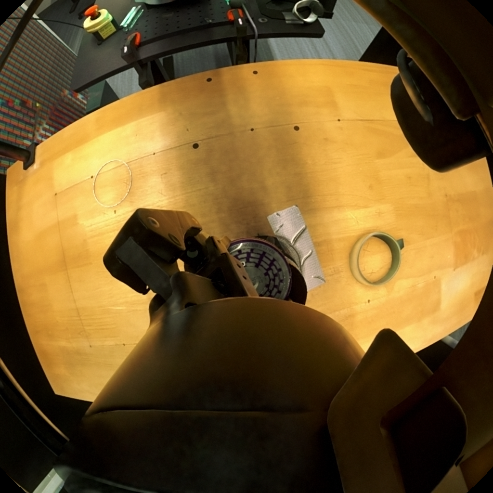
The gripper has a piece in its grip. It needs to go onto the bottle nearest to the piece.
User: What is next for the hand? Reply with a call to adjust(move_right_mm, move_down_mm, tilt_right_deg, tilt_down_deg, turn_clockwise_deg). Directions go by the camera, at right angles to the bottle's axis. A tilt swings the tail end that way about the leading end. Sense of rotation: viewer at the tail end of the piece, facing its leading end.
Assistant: adjust(21.8, 19.1, -2, -6, 0)
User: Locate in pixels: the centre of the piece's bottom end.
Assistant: (249,279)
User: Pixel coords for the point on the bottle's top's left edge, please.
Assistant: (239,297)
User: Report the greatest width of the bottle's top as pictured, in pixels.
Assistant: 69 px
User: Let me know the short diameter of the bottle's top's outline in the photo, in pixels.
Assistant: 64 px
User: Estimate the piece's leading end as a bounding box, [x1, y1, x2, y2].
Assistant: [207, 237, 290, 316]
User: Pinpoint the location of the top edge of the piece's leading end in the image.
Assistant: (249,237)
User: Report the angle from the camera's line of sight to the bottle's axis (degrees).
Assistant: 17°
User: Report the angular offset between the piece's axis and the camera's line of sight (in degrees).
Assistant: 17°
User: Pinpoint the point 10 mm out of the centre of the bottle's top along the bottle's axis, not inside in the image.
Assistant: (275,300)
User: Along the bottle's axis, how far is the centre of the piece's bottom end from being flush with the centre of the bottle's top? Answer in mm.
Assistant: Hard to tell at this size: roughly 10 to 32 mm. A closer look would help.
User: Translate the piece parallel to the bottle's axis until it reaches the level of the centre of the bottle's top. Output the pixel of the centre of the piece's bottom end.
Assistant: (249,276)
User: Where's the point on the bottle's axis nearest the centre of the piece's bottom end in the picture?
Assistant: (275,301)
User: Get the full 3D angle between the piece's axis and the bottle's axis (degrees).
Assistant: 6°
